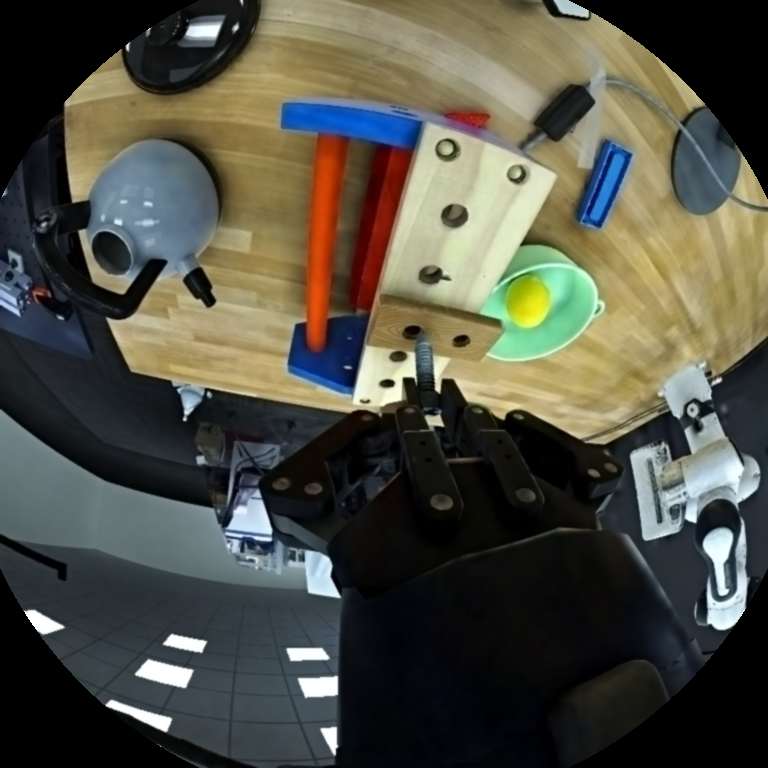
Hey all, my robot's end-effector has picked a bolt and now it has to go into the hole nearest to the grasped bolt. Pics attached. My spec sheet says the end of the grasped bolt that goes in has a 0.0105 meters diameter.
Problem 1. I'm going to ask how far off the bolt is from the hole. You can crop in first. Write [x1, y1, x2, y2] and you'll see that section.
[370, 300, 470, 400]
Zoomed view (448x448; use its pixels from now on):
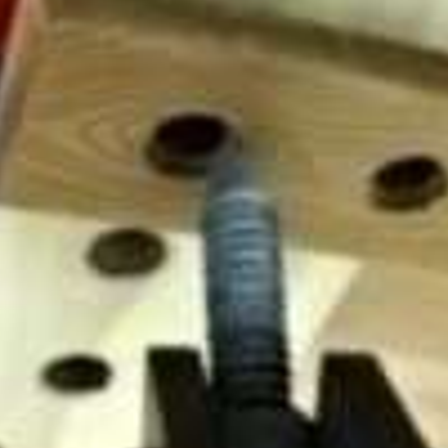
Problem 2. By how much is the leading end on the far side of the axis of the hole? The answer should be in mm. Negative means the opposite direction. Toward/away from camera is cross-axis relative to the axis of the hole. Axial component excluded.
2
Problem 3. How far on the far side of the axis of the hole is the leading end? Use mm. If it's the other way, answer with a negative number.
2
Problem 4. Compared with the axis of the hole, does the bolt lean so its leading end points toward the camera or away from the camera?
Toward
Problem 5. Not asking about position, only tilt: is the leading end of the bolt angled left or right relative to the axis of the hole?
Right
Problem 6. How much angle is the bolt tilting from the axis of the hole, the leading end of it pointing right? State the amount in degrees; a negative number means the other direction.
4
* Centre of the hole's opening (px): (190, 147)
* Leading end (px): (235, 163)
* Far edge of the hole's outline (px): (195, 176)
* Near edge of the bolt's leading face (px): (233, 147)
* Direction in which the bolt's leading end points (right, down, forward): [0.01, -0.91, 0.42]
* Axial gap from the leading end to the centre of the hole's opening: 2 mm
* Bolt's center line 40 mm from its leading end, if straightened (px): (269, 400)
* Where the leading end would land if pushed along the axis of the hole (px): (234, 152)
